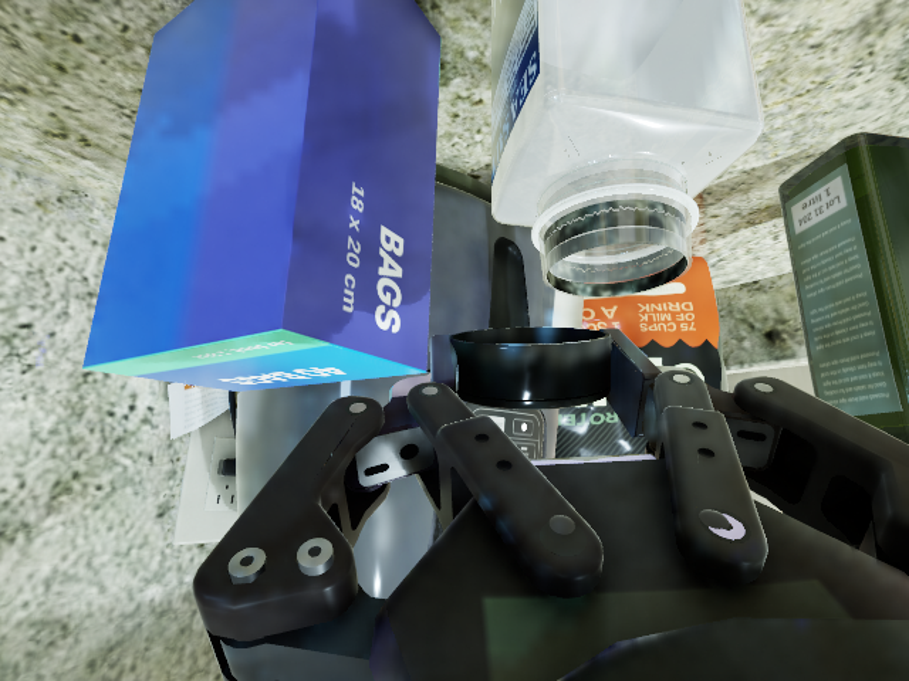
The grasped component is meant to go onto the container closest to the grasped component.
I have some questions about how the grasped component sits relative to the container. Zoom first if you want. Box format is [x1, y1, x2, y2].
[340, 30, 850, 540]
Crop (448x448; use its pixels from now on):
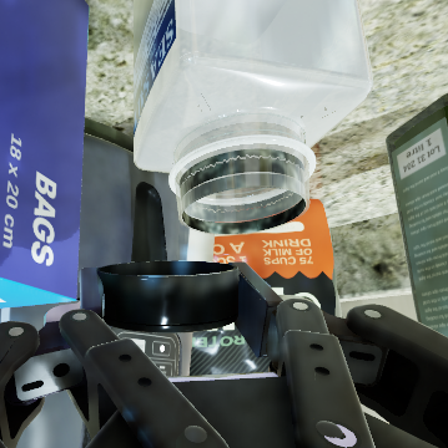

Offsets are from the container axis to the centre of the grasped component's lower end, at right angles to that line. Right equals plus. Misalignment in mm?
-30 mm

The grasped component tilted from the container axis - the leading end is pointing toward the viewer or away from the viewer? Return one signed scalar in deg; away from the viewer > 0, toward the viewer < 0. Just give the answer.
-22

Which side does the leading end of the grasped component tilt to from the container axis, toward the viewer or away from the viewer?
Toward

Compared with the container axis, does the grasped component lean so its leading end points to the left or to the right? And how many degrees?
Right, 2°

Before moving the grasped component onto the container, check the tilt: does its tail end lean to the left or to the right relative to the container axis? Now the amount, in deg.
Left, 2°
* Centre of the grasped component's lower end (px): (165, 267)
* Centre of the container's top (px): (241, 213)
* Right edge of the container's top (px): (309, 208)
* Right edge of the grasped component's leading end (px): (238, 266)
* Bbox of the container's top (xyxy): [178, 185, 310, 235]
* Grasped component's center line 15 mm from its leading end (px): (165, 304)
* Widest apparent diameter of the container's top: 133 px
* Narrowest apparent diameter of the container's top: 48 px
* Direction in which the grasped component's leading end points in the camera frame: [-0.03, -0.99, -0.12]
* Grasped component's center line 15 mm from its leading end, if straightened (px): (165, 305)
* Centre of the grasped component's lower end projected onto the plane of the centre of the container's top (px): (164, 216)
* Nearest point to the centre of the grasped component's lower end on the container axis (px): (245, 266)
